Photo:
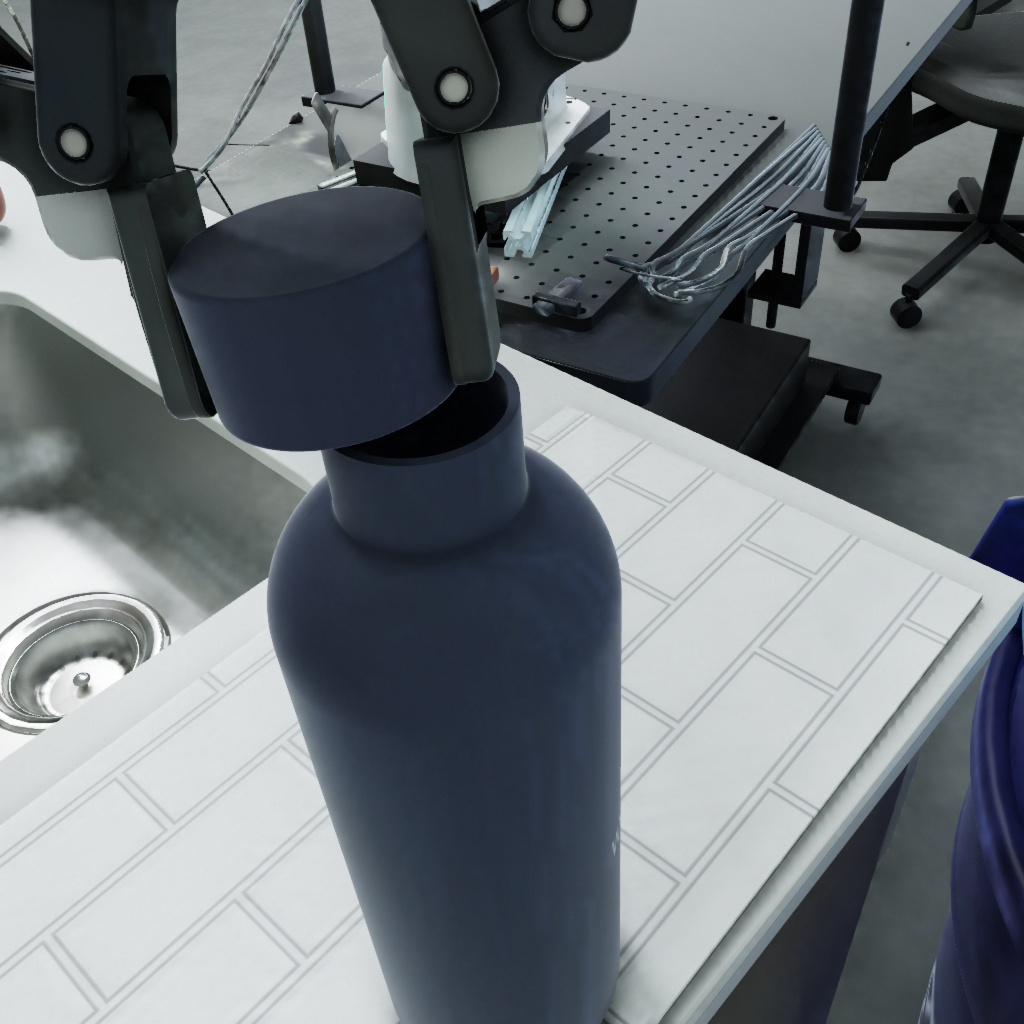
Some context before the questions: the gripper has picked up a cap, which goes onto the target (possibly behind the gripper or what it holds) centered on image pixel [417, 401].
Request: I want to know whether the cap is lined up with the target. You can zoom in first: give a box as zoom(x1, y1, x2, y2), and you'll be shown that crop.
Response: zoom(70, 40, 650, 620)
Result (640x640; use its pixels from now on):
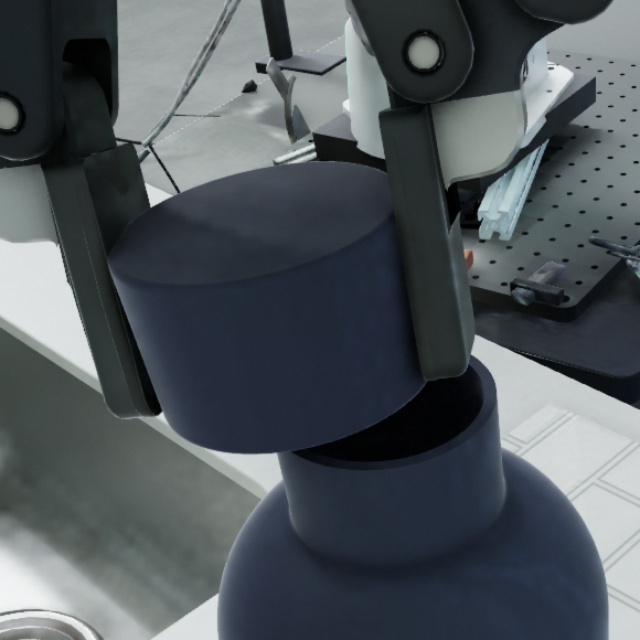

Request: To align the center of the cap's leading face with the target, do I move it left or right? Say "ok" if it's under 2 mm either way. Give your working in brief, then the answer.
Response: Bottom at (301, 378), target at (382, 398)
Gap along the axis ≈ 7.0 mm
Pushed straight on, it lands at (309, 414)
Its miss has a component of 75.3 px left
Scale that way ≈ 6.31 px/mm
Offset = 75.3 / 6.31 = 11.9 mm
Answer: right

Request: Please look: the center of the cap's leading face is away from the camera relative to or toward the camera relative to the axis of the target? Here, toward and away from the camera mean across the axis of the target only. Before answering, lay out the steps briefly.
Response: Bottom at (301, 378), target at (382, 398)
Gap along the axis ≈ 7.0 mm
Pushed straight on, it lands at (309, 414)
Its miss has a component of 3.1 px toward the camera
Scale that way ≈ 3.62 px/mm
Offset = 3.1 / 3.62 = 0.9 mm
Answer: toward

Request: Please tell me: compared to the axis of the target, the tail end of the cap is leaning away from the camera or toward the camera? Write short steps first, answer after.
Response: Bottom at (301, 378)
20 mm back along its center line: (267, 258)
If it were straight, that would be at (277, 262)
The difference has a component of 5.5 px away from the camera
At about 3.32 px/mm, that's 5.5 / 3.32 = 1.7 mm
Its tail end leans asin(1.7 / 20) = 5° that way, so its bottom points toward the camera
Answer: away
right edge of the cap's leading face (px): (436, 347)
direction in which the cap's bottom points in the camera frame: [0.15, 0.78, 0.60]
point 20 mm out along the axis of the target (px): (365, 288)
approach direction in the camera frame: [0.07, 0.75, 0.66]
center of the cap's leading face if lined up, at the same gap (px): (377, 362)
